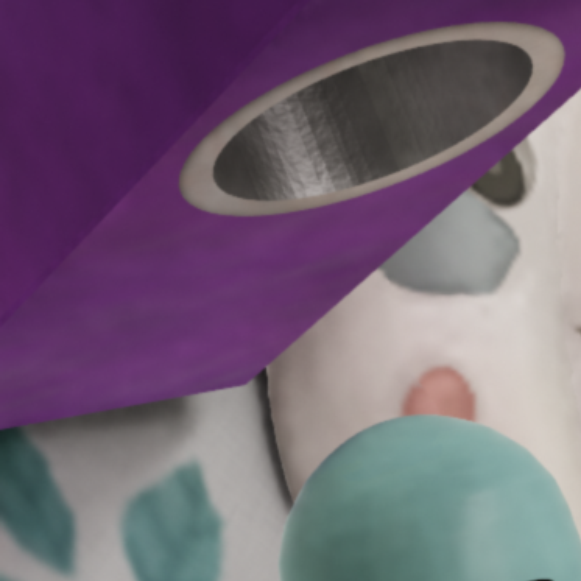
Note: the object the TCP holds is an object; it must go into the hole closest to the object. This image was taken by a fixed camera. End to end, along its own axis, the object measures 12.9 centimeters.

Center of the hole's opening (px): [375, 122]
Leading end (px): [385, 421]
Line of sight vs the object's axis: 83 deg
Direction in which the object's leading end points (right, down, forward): [-0.31, -0.94, 0.16]
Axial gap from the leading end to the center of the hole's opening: 33.0 mm
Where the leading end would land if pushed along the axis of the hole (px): [281, 156]
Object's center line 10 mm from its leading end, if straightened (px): [417, 505]
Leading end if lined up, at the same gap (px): [481, 386]
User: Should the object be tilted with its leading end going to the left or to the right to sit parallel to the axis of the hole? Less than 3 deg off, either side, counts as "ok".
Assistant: Left
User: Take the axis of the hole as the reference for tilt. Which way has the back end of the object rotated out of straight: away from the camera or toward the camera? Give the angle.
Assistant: Away from the camera, 6°
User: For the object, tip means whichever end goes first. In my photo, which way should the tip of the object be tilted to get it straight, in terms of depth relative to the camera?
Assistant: Away from the camera
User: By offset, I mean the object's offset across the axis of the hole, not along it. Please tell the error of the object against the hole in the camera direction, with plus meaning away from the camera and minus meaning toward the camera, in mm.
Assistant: -1.1 mm
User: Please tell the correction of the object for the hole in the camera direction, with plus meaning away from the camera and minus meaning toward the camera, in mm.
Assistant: +1.1 mm
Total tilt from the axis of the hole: 7 deg
